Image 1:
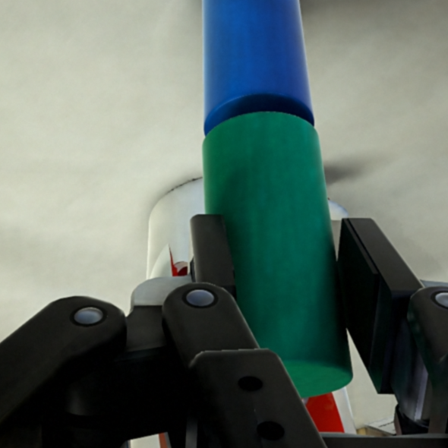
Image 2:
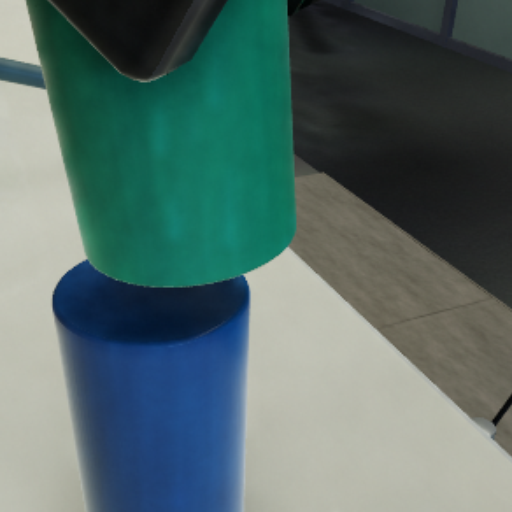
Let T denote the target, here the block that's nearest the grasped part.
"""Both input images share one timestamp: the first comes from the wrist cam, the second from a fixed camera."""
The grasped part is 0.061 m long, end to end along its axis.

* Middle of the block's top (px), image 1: (258, 130)
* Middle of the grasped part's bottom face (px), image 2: (190, 235)
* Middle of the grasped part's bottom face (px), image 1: (259, 144)
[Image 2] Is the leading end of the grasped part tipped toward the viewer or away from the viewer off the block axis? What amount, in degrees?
Toward, 1 deg
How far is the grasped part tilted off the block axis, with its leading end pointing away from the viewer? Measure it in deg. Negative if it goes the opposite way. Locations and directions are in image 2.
-1
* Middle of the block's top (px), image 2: (151, 288)
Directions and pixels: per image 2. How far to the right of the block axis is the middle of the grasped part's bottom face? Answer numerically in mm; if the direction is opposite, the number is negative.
6.0
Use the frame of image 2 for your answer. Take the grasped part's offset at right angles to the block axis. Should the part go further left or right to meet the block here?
left
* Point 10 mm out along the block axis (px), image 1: (260, 160)
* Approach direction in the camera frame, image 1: [0.03, -0.81, 0.59]
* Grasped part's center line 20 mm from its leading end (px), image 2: (170, 89)
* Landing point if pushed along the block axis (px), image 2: (192, 295)
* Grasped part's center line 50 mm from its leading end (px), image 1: (277, 334)
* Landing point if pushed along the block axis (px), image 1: (257, 114)
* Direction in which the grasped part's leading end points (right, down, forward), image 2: [0.08, 0.80, 0.59]
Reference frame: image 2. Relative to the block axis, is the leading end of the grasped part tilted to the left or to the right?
Right
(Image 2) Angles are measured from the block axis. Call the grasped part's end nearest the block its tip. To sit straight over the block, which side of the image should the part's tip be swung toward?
Left
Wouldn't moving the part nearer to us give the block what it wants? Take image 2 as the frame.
No
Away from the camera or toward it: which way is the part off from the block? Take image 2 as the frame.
toward
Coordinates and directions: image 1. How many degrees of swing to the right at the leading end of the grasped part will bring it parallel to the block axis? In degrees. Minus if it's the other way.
1
